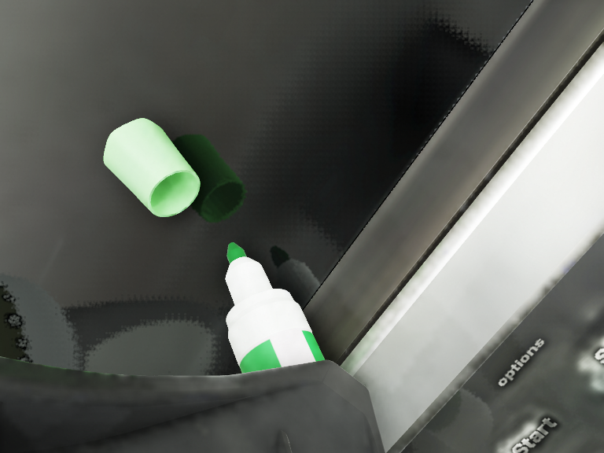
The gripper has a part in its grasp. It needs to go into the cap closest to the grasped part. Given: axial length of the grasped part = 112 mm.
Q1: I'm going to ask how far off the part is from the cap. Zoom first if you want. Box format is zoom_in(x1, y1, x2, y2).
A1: zoom_in(60, 140, 310, 390)
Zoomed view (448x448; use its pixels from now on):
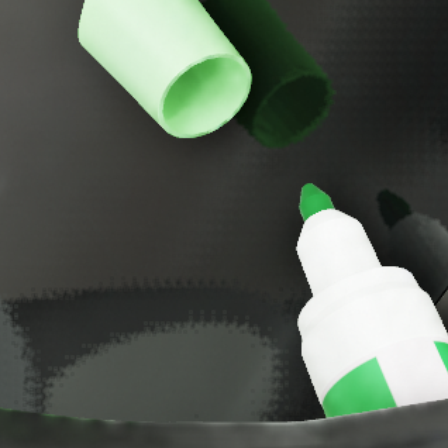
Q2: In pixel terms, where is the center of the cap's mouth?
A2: [206, 96]
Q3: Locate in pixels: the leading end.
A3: [307, 186]
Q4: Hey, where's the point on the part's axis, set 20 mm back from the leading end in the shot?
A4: [359, 308]
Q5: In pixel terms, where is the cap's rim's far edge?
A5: [226, 119]
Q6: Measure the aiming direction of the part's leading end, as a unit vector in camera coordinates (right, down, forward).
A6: [-0.40, -0.75, 0.52]
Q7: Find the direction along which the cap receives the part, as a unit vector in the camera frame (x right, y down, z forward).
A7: [-0.62, -0.61, 0.49]
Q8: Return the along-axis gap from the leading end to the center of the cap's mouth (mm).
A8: 23.8 mm
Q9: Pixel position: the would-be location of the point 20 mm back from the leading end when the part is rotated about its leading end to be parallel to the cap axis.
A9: [394, 285]
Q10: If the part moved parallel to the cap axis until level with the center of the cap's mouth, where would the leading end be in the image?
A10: [218, 85]
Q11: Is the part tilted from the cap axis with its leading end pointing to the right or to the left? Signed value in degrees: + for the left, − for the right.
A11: -15
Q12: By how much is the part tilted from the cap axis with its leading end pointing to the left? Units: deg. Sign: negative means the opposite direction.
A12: -15
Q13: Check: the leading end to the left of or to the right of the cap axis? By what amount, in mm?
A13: right, 2.5 mm
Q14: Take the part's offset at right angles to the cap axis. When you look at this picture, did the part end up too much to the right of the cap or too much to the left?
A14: right
